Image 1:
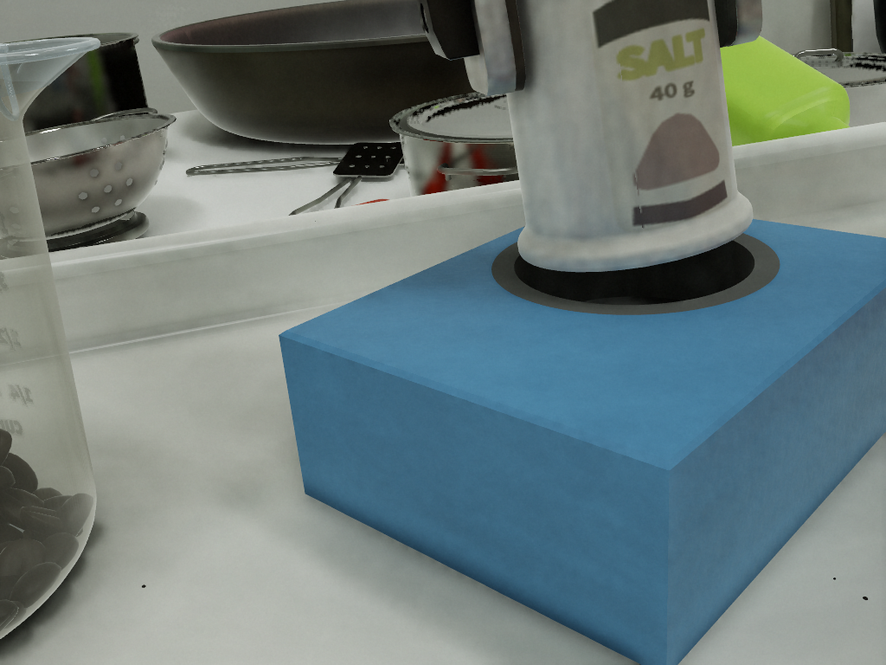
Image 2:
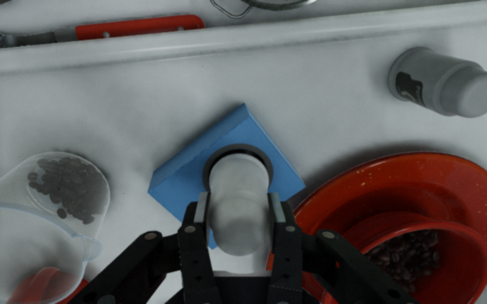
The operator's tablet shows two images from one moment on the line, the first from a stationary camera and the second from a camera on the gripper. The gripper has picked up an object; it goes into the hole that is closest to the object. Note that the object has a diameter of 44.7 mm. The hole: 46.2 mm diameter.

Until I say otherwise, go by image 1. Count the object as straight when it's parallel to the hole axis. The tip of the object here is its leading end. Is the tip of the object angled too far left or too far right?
Too far right

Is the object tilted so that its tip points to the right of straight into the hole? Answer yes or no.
yes

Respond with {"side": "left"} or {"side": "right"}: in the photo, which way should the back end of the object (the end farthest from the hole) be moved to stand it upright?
{"side": "right"}

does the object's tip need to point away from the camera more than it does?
yes
